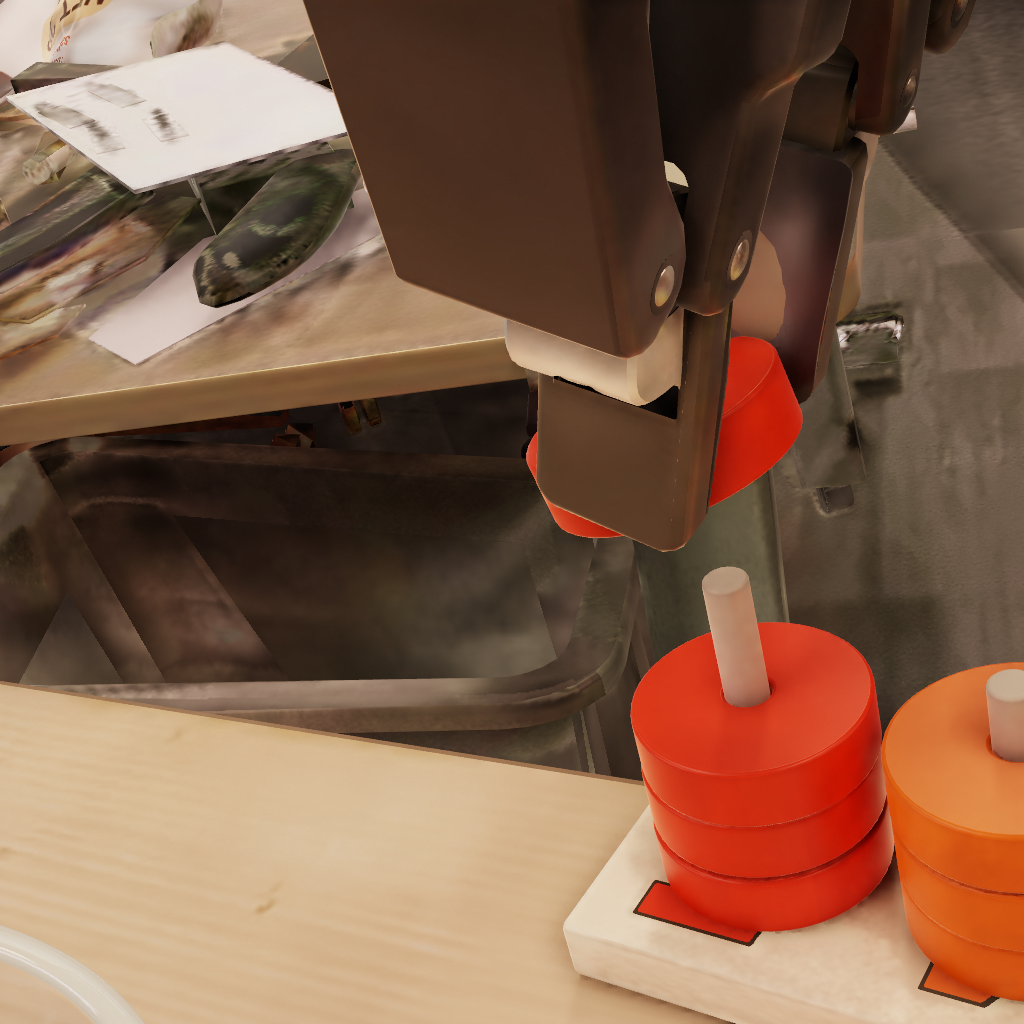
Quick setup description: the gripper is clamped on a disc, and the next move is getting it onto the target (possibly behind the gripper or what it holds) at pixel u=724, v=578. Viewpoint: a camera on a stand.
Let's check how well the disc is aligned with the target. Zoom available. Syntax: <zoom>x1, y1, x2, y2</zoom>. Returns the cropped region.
<zoom>530, 280, 990, 740</zoom>
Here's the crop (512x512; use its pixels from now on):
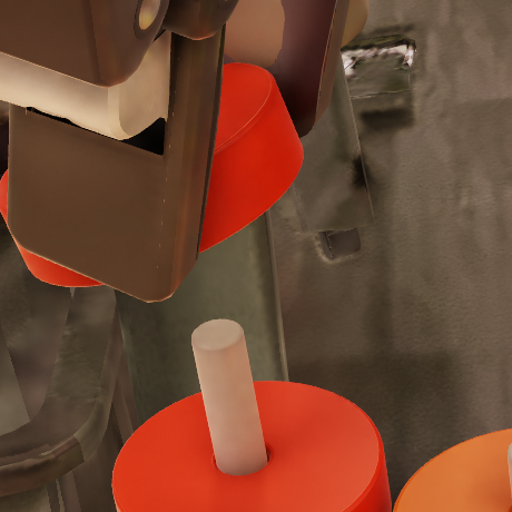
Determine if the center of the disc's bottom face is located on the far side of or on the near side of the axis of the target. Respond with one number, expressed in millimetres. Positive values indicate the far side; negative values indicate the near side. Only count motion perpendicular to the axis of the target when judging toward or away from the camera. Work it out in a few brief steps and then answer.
Lower end at (163, 206), target at (216, 332)
Gap along the axis ≈ 20.6 mm
Pushed straight on, it lands at (191, 342)
Its miss has a component of 5.8 px to the near side
Scale that way ≈ 4.28 px/mm
Offset = 5.8 / 4.28 = 1.4 mm
Final answer: -1.4
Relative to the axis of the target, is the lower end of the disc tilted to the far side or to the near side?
Near side
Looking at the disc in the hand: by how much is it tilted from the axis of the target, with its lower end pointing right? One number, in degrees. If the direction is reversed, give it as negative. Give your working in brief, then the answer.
Lower end at (163, 206)
10 mm back along its center line: (132, 137)
If it were straight, that would be at (149, 136)
The difference has a component of 16.9 px left
At about 8.28 px/mm, that's 16.9 / 8.28 = 2.0 mm
Its back end leans asin(2.0 / 10) = 12° that way, so its lower end points right
Final answer: +12
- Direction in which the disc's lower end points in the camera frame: [0.42, 0.84, 0.35]
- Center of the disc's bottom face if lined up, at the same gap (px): (189, 196)
